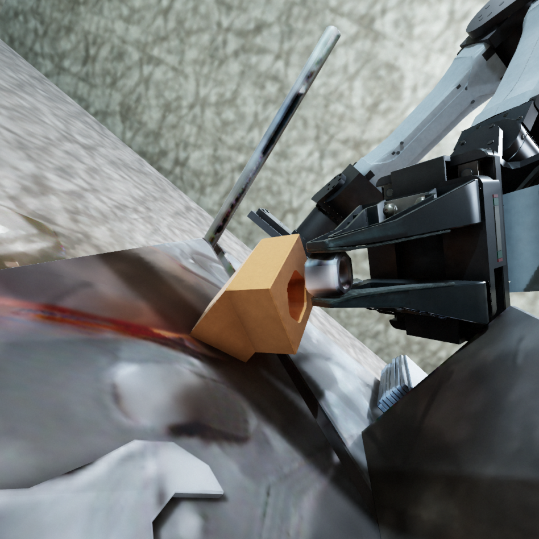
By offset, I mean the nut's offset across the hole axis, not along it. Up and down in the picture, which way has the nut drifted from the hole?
Up

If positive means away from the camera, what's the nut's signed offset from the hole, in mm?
+3.8 mm

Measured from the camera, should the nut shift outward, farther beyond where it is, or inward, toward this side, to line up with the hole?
Inward

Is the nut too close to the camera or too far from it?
Too far

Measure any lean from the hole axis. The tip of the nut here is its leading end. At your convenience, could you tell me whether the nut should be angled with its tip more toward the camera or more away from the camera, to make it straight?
Toward

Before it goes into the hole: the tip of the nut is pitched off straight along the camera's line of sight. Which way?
Away from the lens
